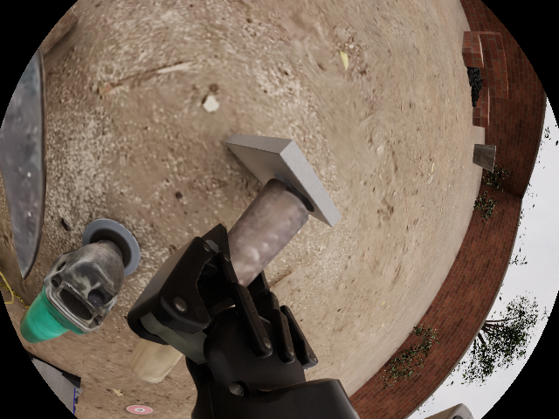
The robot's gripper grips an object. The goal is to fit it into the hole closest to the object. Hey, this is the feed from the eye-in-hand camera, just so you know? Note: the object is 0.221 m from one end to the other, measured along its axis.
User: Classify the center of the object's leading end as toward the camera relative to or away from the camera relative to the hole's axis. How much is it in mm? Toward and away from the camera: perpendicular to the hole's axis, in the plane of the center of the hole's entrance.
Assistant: Hard to tell from this view: probably between 16.0 mm toward and 2.0 mm away. I'd look again from closer, or from another side.
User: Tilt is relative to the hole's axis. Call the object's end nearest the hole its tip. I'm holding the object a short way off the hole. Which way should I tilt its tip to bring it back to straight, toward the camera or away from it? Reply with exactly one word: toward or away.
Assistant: toward
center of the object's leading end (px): (288, 200)
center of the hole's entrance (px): (294, 193)
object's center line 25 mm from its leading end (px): (272, 220)
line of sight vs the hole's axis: 77°
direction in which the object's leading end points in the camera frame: [0.61, -0.73, 0.31]
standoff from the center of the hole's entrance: 9.4 mm
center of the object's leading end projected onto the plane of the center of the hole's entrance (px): (295, 192)
